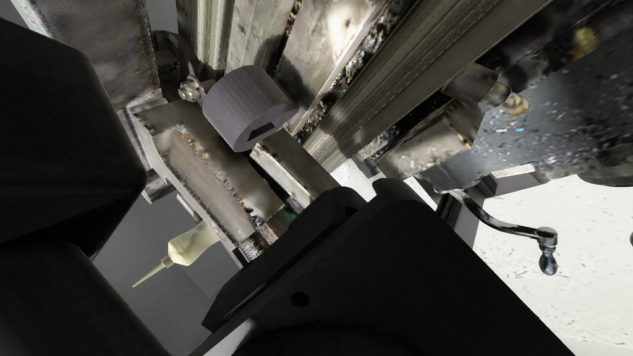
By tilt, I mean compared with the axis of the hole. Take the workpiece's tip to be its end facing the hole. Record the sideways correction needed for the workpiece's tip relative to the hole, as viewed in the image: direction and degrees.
Right, 6°

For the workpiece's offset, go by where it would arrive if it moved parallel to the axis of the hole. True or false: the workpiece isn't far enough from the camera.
True

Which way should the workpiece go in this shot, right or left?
It should go right.

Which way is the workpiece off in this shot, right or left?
It's off to the left.

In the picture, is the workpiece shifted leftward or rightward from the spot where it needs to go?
It's shifted leftward.
